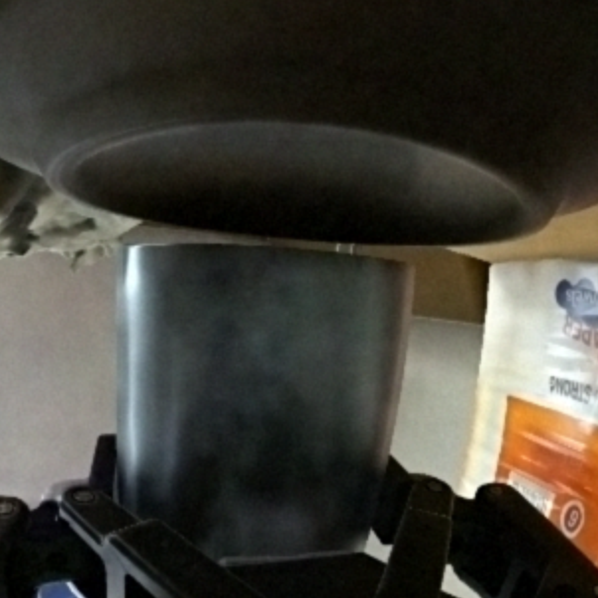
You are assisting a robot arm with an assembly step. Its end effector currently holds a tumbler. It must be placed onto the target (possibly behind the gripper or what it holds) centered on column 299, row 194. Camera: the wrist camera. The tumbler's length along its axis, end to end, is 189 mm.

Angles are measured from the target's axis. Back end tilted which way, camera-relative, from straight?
Away from the camera.

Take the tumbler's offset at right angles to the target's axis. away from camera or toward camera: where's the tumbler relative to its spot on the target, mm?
away from camera, 31 mm

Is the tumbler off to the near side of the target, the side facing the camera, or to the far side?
far

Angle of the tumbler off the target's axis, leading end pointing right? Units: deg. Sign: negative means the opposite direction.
-0.9

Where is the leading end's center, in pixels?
(266, 252)

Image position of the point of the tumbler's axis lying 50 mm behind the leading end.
(254, 428)

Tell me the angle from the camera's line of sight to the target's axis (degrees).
76.6 degrees

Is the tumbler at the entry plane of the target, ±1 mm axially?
no

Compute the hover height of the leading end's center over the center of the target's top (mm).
10 mm

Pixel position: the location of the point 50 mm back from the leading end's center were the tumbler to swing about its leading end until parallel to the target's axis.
(250, 432)

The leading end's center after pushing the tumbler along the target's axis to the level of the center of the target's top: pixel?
(268, 218)
